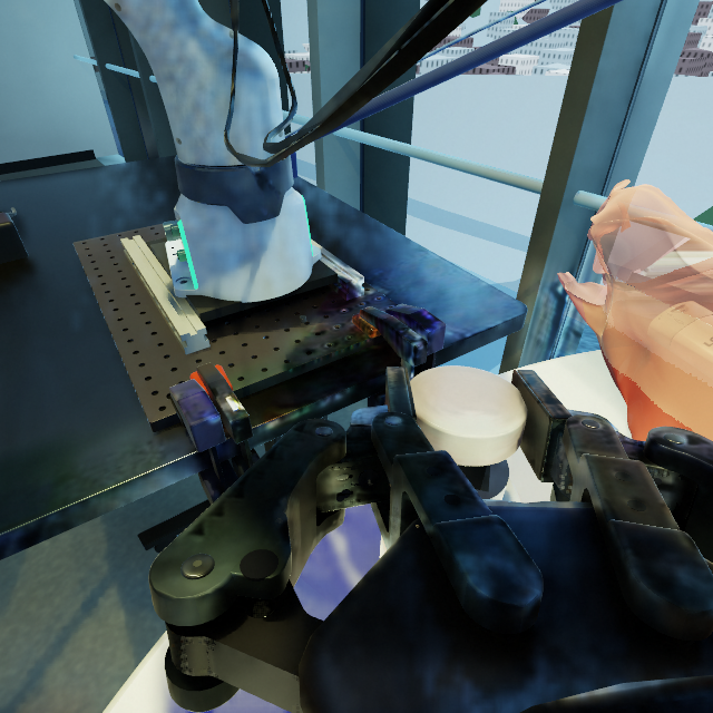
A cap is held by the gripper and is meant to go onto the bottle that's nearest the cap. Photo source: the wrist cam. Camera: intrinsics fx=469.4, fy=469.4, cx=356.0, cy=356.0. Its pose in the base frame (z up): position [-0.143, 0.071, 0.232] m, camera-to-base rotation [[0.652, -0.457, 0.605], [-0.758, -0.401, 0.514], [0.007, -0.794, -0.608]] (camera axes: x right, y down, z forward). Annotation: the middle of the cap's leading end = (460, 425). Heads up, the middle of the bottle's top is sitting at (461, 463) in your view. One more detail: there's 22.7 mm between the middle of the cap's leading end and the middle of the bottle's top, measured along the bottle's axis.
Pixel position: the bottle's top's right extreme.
(509, 475)
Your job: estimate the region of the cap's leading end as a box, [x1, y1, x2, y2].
[402, 391, 521, 467]
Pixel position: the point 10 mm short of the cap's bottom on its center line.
(464, 401)
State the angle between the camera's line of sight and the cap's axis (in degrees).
52°
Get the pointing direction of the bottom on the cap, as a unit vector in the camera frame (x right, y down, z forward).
[-0.02, 0.86, 0.51]
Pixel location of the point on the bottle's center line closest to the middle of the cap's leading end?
(471, 420)
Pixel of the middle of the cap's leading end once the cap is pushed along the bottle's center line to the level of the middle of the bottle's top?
(452, 468)
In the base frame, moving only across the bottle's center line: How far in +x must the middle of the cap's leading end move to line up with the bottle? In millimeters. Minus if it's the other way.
+4.6
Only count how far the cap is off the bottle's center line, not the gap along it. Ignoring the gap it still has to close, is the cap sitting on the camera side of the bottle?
Yes
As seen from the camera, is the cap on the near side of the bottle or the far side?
near
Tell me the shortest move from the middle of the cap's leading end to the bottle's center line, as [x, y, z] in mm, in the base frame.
[4.6, -1.3, 0.0]
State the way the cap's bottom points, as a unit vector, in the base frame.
[-0.10, -0.07, -0.99]
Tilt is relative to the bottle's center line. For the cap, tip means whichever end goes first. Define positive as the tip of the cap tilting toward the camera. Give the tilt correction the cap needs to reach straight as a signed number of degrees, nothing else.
-6
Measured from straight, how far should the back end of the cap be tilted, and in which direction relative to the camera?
6°, toward the camera
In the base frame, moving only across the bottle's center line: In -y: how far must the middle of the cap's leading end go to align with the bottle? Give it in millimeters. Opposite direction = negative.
+1.3
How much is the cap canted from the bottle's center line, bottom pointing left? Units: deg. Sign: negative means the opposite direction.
-1
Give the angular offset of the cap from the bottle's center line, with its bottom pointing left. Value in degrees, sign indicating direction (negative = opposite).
-1
